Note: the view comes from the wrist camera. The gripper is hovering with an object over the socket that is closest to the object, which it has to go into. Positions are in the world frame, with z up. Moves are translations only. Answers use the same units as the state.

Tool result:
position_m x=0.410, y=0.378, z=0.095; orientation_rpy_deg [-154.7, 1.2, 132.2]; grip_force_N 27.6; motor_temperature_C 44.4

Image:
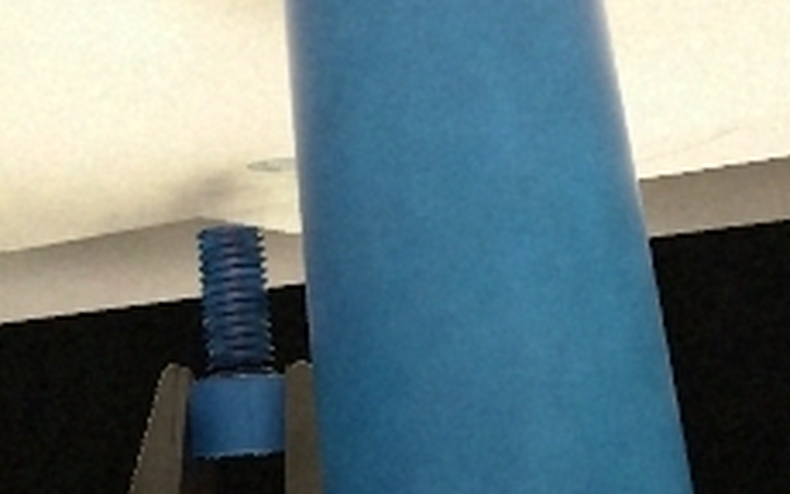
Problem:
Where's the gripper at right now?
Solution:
x=0.410, y=0.378, z=0.095
